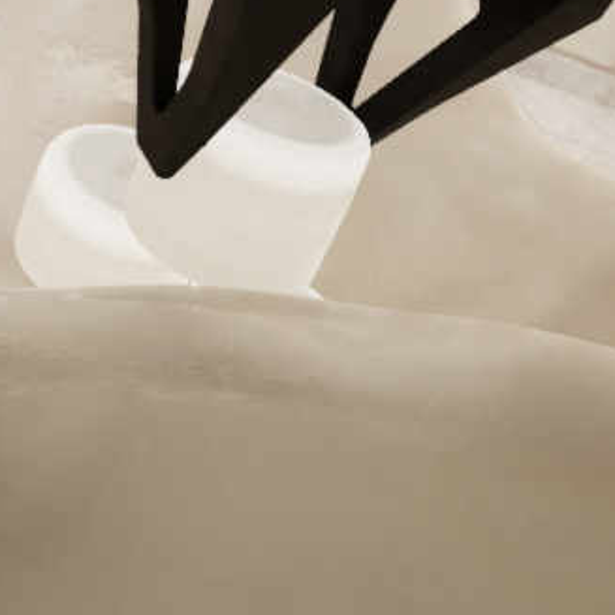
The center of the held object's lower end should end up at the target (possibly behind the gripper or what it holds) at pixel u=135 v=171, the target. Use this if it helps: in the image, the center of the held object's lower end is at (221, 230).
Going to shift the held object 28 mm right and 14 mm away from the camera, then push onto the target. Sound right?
No. That move goes the wrong way. Tilt the held object's top 3 deg right and 3 deg toward the camera, pivoting on its bottom. Move the held object 28 mm left and 14 mm away from the camera. Then slide it straight on.
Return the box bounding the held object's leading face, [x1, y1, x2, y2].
[124, 173, 316, 298]
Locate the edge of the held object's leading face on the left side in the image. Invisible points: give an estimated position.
(127, 193)
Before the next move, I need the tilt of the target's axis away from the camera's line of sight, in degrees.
58 deg
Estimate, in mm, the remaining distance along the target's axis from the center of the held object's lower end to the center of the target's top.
3 mm
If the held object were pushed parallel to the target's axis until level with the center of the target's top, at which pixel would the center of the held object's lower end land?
(217, 238)
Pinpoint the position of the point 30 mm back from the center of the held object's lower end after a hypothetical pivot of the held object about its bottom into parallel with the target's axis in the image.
(266, 138)
